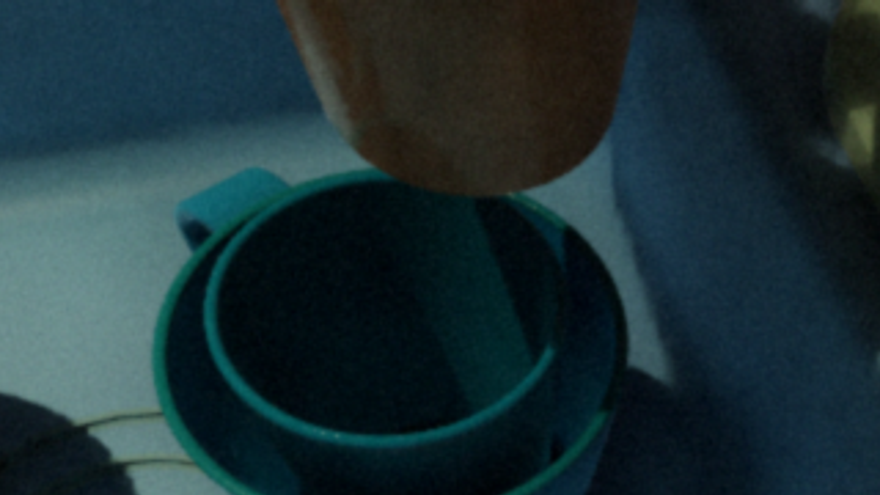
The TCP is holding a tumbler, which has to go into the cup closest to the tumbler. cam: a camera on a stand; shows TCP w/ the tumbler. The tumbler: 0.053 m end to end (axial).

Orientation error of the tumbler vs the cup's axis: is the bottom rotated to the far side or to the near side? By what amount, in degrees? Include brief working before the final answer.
If it were straight, the tumbler would be seen about 48° from end-on
It's seen about 44° from end-on
Its top leans 48 - 44 = 4° to the near side, so its bottom points to the far side
Answer: 4 degrees to the far side

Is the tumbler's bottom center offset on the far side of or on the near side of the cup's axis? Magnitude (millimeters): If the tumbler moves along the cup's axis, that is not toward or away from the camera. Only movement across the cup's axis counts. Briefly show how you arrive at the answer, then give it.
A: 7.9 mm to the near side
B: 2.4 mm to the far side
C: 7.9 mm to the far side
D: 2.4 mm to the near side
Bottom at (472, 88), cup at (392, 297)
Gap along the axis ≈ 23.6 mm
Pushed straight in, it lands at (490, 236)
Its miss has a component of 50.9 px to the far side
Scale that way ≈ 6.48 px/mm
Offset = 50.9 / 6.48 = 7.9 mm
Answer: C

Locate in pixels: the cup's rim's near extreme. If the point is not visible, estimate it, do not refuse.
(413, 432)

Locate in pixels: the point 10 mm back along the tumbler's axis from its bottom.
(465, 14)
